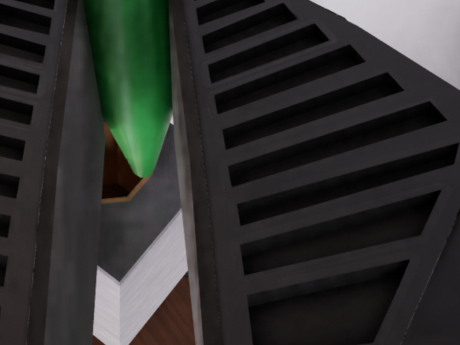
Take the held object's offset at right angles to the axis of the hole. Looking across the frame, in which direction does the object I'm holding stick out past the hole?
To the right.

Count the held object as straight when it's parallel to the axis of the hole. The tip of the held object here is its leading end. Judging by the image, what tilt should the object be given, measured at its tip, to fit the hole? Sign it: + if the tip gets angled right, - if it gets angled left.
-4.5°

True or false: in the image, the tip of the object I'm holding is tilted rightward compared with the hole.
True

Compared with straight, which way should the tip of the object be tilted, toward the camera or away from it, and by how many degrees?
Away from the camera, 6.1°

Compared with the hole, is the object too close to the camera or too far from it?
Too close
